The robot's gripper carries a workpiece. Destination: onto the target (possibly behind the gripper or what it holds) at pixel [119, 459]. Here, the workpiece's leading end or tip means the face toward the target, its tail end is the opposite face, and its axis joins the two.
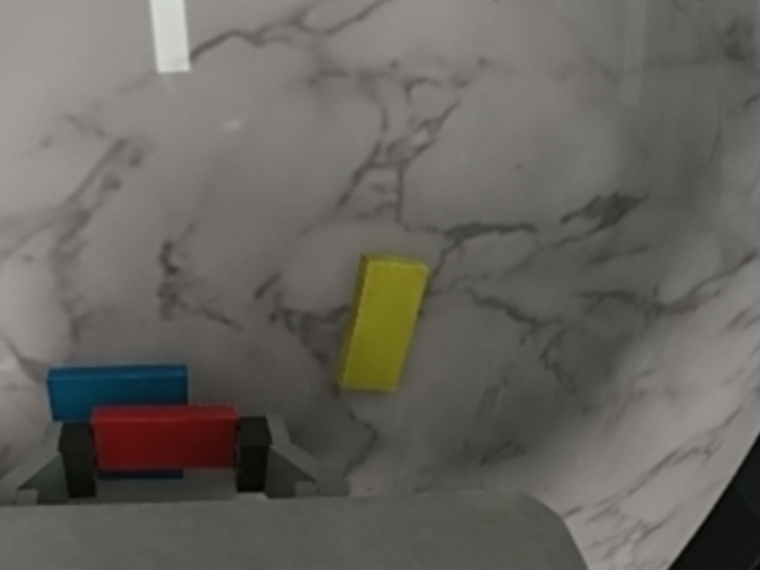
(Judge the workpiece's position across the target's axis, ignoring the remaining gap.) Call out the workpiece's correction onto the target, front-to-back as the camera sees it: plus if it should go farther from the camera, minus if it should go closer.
+16 mm
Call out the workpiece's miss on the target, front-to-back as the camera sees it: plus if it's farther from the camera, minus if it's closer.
-16 mm
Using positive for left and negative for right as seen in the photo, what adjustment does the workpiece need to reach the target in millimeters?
+15 mm
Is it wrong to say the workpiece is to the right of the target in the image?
No
